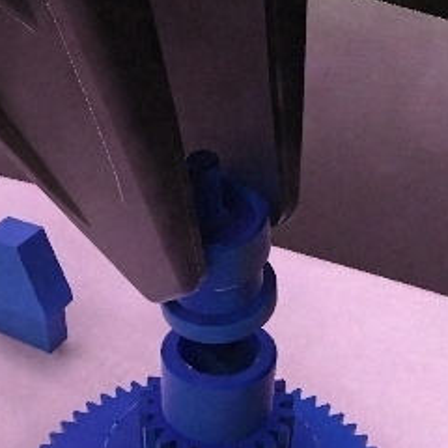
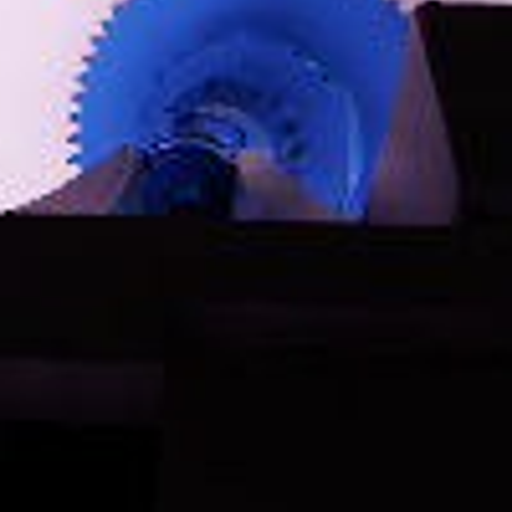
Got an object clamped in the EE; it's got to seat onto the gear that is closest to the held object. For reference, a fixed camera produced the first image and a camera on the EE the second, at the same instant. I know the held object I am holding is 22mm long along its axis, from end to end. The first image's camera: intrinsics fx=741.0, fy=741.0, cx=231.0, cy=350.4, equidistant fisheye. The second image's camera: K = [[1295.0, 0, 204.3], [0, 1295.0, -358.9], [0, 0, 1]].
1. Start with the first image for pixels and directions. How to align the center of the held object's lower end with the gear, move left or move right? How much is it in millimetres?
Right, 0.3 mm
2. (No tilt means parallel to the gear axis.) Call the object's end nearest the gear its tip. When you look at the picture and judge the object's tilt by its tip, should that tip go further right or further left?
The tip should go further left.
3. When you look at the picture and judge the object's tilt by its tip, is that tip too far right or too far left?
The tip is too far right.
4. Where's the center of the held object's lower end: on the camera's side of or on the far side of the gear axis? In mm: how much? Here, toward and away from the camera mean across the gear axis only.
Far side, 0.4 mm
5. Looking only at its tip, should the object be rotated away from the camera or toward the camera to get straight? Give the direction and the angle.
Toward the camera, 12°
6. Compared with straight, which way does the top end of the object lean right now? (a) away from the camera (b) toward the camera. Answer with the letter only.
b
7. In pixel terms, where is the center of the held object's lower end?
(219, 300)
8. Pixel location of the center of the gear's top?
(219, 346)
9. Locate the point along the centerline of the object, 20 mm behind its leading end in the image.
(203, 174)
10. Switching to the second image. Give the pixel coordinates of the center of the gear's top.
(203, 174)
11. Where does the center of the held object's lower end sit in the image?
(189, 188)
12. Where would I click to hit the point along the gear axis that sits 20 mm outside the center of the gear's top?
(163, 203)
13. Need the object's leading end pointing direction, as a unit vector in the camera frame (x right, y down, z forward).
[0.01, 0.29, 0.96]
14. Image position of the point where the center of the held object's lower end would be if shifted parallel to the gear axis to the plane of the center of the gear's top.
(203, 178)
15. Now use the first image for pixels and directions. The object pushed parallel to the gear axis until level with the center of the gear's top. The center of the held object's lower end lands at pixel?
(217, 345)
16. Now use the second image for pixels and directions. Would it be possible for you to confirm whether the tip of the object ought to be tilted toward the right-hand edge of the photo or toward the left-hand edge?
It ought to be tilted toward the right-hand edge.
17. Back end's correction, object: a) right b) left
b
